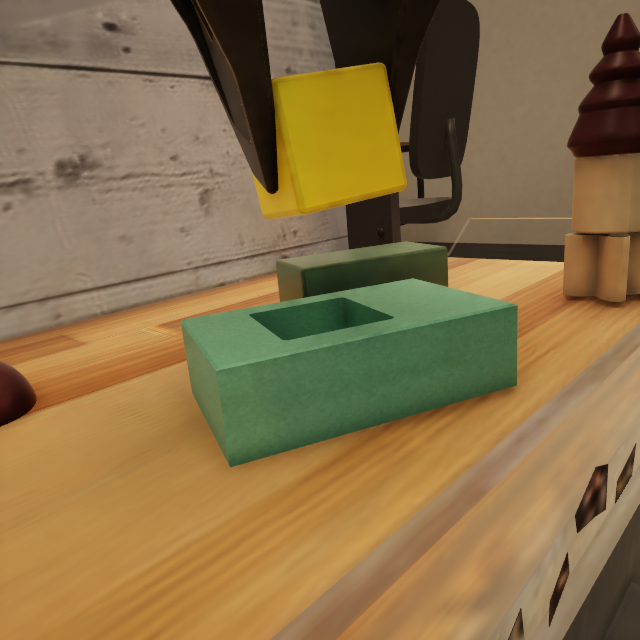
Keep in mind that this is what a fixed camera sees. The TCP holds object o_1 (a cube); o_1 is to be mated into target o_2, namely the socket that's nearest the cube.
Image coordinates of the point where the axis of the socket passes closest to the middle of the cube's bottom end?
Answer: (307, 207)
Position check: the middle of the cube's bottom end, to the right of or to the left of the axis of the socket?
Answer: Right
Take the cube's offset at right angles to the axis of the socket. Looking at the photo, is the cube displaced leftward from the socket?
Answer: No
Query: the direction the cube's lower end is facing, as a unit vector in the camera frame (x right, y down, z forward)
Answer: [0.22, 0.95, 0.23]
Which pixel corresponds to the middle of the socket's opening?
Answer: (317, 316)
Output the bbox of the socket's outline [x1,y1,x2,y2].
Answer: [247, 296, 396, 341]
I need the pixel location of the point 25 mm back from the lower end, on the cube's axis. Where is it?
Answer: (309, 104)
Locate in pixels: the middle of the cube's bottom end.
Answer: (331, 206)
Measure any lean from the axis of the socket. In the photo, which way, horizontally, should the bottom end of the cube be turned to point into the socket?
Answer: Left
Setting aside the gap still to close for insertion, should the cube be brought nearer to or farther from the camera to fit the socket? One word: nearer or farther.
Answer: farther
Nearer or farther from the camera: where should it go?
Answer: farther
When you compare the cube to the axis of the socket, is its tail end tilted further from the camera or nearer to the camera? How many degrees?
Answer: Further, 1°
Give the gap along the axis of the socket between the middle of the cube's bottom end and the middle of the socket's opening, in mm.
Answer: 29.3 mm
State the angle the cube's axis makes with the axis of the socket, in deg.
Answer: 8°
